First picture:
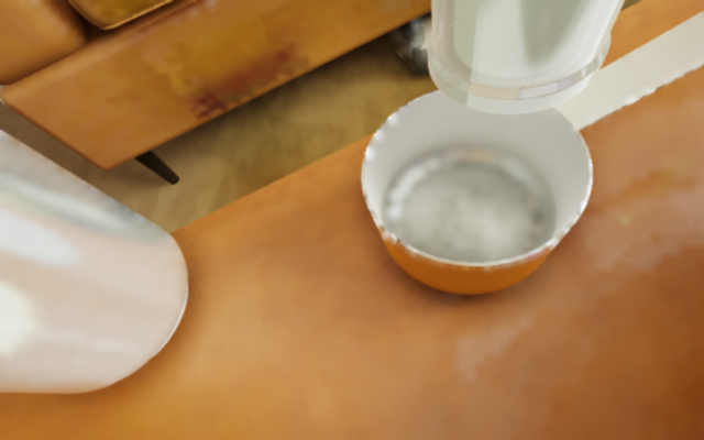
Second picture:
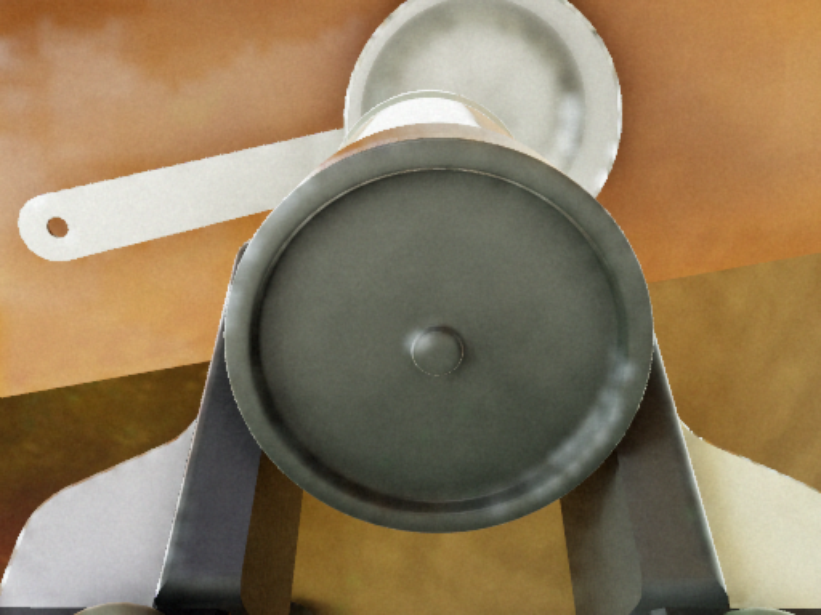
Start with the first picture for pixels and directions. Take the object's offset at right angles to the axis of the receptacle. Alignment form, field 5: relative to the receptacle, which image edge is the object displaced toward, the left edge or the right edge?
Right edge

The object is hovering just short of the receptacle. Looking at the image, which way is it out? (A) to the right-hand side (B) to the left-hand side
A

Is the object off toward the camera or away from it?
away

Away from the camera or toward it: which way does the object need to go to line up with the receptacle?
toward
